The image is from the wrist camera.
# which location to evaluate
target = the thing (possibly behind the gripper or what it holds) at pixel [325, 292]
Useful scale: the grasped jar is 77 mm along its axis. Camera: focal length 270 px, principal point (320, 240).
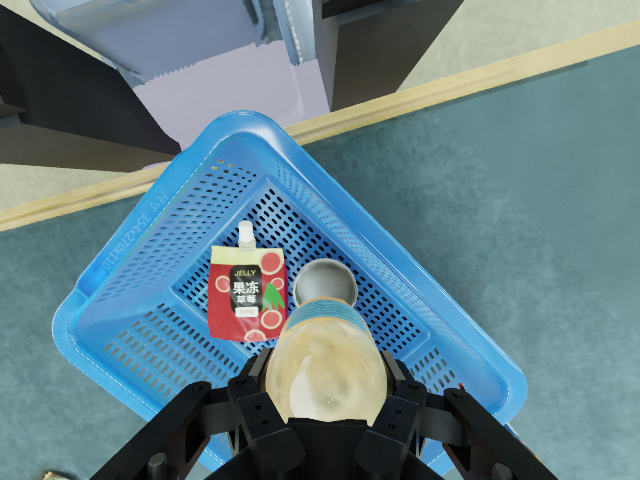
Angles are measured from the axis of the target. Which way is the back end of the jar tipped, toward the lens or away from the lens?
Toward the lens
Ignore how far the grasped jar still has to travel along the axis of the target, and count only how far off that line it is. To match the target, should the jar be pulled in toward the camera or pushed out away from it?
Pulled in
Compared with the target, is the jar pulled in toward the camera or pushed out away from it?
Pushed out
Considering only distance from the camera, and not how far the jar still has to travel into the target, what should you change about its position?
Move it closer to the camera
